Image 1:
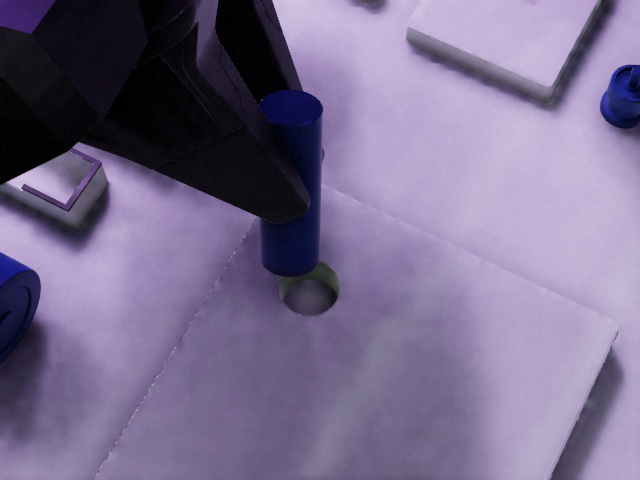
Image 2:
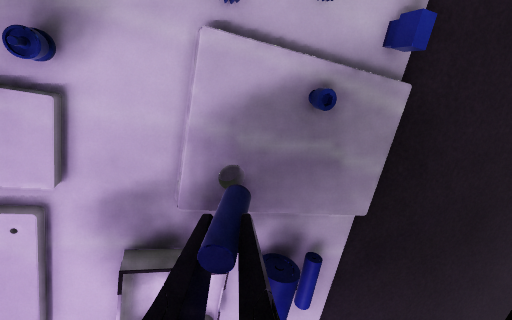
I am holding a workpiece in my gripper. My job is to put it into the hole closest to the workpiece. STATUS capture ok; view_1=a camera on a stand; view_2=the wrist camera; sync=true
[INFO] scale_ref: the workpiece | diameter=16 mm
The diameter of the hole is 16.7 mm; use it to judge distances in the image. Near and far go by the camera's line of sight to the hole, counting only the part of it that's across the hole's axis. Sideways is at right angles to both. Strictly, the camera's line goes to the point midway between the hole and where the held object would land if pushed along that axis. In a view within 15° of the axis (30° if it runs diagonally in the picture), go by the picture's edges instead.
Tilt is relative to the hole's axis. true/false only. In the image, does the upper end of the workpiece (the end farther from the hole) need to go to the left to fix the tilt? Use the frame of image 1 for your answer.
true

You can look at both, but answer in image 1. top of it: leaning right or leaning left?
right

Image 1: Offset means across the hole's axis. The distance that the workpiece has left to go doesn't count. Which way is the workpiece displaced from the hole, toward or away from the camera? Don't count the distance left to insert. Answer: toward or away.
away

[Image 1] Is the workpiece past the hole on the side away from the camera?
Yes

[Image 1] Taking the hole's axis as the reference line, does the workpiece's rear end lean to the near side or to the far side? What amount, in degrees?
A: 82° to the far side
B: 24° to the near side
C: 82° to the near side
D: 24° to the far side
D

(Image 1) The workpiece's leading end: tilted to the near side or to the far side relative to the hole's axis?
near side
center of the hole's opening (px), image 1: (309, 287)
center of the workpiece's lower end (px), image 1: (290, 258)
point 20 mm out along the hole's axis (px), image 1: (307, 258)
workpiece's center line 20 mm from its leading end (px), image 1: (290, 200)
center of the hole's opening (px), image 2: (231, 177)
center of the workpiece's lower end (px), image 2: (237, 196)
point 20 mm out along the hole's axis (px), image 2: (239, 190)
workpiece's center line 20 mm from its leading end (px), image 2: (230, 217)
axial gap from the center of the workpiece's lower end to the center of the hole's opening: 16.1 mm
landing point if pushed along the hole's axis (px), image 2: (231, 184)
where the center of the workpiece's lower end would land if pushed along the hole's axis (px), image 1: (292, 282)

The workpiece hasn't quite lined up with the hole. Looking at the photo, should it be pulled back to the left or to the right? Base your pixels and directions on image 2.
It should be pulled back to the right.

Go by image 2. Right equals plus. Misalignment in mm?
-2.4 mm
